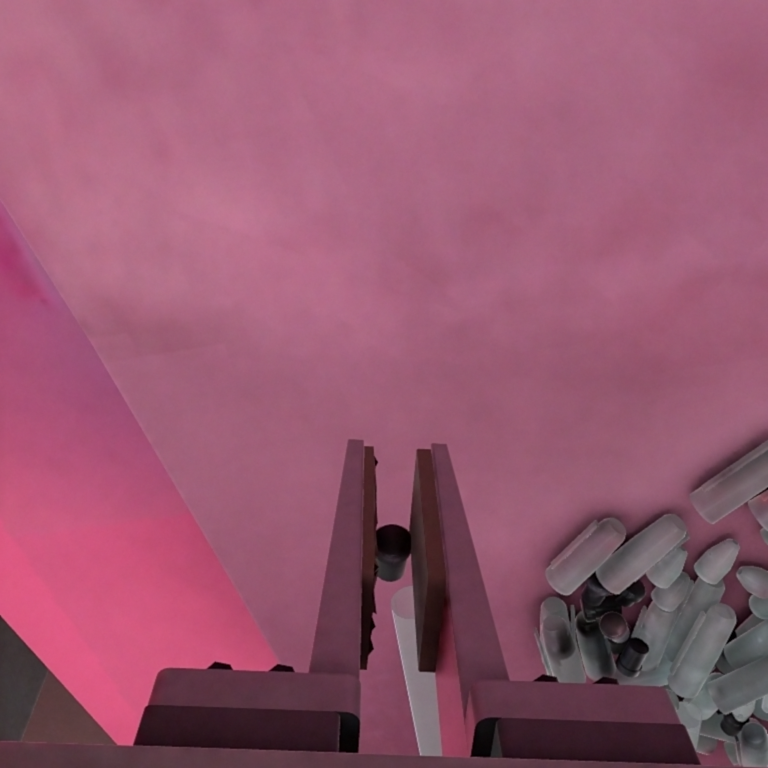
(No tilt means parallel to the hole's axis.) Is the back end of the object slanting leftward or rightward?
It slants rightward.
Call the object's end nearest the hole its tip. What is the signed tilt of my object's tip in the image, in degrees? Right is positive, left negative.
-8.4°
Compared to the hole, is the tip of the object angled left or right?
Left.
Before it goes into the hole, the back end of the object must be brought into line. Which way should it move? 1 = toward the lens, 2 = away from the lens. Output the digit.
2
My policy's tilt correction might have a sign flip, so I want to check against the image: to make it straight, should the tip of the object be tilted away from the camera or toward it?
The tip should be tilted toward the camera.
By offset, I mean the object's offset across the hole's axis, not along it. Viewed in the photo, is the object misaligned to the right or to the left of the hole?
Left
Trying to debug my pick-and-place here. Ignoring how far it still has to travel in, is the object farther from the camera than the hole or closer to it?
Farther
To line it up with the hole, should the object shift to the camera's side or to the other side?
the camera's side
